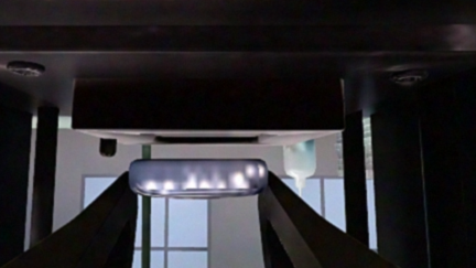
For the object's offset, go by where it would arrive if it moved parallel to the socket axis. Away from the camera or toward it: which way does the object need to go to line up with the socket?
away

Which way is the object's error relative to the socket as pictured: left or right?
Left

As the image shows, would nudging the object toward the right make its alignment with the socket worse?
No

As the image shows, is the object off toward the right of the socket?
No
